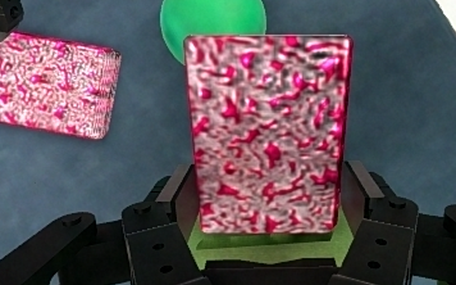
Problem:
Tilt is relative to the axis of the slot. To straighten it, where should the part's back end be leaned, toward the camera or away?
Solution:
It should be leaned toward the camera.
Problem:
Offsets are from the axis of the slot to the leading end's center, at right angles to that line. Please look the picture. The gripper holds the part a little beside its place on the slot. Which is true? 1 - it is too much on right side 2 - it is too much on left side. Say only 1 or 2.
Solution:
1
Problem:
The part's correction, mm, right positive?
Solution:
-1.9 mm
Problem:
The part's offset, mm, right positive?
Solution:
1.9 mm
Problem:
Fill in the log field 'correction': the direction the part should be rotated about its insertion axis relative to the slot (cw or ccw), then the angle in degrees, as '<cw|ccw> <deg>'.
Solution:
ccw 3
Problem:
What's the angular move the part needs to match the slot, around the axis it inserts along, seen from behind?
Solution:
3 degrees counterclockwise
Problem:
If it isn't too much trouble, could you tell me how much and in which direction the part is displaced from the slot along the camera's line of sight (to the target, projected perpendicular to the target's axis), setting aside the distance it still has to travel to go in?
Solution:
2.2 mm away from the camera
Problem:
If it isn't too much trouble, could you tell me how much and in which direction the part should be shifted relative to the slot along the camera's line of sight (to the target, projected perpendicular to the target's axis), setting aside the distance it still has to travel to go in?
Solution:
2.2 mm toward the camera
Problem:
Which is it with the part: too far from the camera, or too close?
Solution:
Too far from the camera, 2.2 mm.
